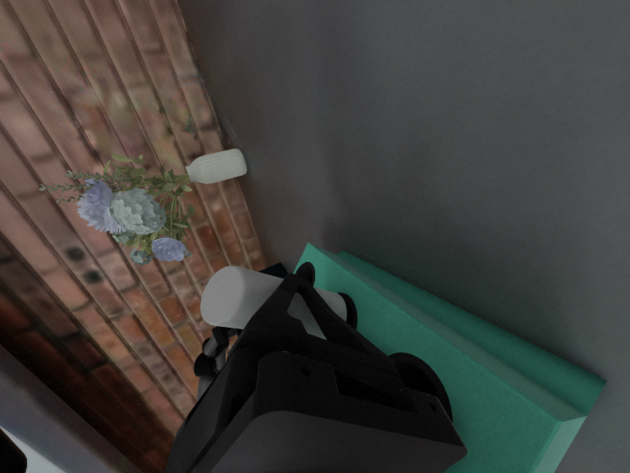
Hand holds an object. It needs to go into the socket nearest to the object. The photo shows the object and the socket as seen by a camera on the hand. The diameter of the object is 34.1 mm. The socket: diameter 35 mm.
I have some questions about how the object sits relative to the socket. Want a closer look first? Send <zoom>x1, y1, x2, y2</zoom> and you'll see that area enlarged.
<zoom>220, 230, 420, 430</zoom>
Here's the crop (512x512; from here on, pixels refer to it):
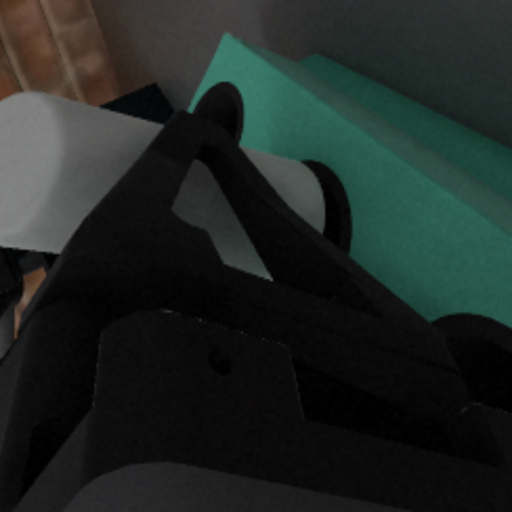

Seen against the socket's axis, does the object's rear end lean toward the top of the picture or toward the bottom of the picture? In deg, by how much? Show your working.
Leading end at (287, 219)
50 mm back along its center line: (137, 189)
If it were straight, that would be at (138, 184)
The difference has a component of 5.3 px toward the bottom of the picture
At about 4.15 px/mm, that's 5.3 / 4.15 = 1.3 mm
Its rear end leans asin(1.3 / 50) = 1° that way, so its leading end points toward the top of the picture
So: 1° down

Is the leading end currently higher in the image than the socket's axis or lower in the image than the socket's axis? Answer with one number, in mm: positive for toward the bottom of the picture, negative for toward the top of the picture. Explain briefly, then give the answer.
Leading end at (287, 219), socket at (298, 232)
Gap along the axis ≈ 5.0 mm
Pushed straight in, it lands at (299, 221)
Its miss has a component of 10.6 px toward the top of the picture
Scale that way ≈ 3.51 px/mm
Offset = 10.6 / 3.51 = 3.0 mm
So: -3.0
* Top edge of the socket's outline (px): (308, 173)
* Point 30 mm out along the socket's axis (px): (217, 214)
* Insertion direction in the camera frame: [0.79, 0.35, 0.50]
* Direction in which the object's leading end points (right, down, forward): [0.80, 0.33, 0.51]
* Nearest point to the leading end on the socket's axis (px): (285, 229)
